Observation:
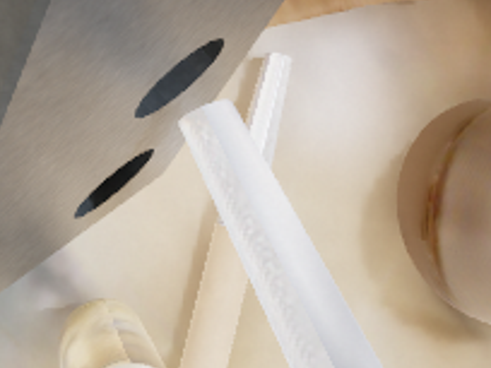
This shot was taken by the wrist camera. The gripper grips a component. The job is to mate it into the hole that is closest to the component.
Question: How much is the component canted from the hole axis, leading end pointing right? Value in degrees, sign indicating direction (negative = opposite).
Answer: +15.0
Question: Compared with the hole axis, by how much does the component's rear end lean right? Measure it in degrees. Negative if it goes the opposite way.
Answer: -15.0
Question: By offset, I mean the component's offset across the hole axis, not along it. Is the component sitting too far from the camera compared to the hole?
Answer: Yes
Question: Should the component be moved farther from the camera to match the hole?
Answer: No
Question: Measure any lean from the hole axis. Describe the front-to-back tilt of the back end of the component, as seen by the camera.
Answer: Leaning toward the camera
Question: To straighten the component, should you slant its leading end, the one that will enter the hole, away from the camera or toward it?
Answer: toward
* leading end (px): (204, 111)
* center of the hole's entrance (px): (180, 78)
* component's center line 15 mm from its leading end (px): (274, 246)
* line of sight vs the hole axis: 76.5°
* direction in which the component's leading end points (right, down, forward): [-0.43, -0.79, 0.44]
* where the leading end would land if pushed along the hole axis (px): (180, 85)
